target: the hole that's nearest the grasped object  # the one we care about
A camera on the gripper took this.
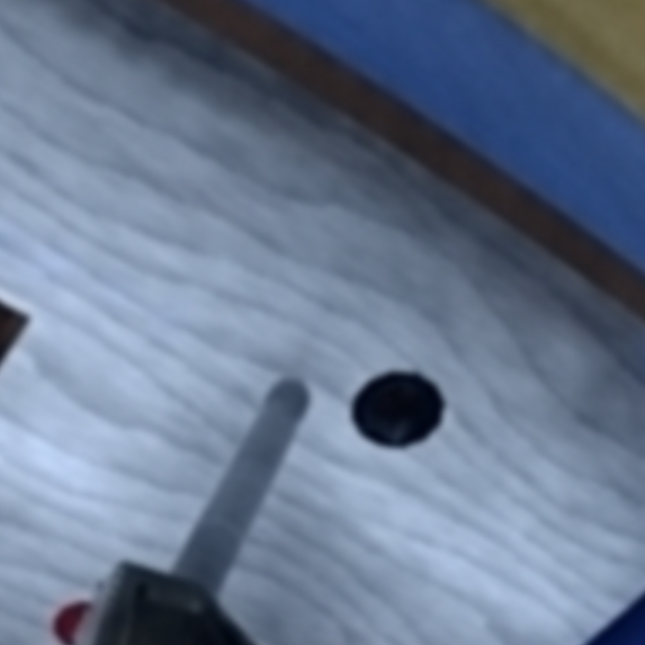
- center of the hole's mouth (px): (397,410)
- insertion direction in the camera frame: [0.12, -0.60, 0.79]
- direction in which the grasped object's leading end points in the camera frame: [0.37, -0.49, 0.79]
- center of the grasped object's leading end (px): (296,383)
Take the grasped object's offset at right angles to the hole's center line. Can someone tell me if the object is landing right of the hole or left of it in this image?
It's landing left of it.
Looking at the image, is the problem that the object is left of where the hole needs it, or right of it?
It's left of it.
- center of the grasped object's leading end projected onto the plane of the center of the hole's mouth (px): (292,303)
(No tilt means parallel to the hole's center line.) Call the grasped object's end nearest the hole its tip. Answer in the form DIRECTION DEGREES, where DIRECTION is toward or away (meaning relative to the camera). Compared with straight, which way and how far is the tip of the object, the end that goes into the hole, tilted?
away 8
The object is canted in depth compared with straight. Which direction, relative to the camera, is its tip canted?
Away from the camera
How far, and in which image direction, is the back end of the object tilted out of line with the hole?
14° to the left
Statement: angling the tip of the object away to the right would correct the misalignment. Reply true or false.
false
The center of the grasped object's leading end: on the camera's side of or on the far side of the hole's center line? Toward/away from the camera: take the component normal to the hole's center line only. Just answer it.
camera's side
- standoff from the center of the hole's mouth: 14.4 mm
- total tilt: 16°
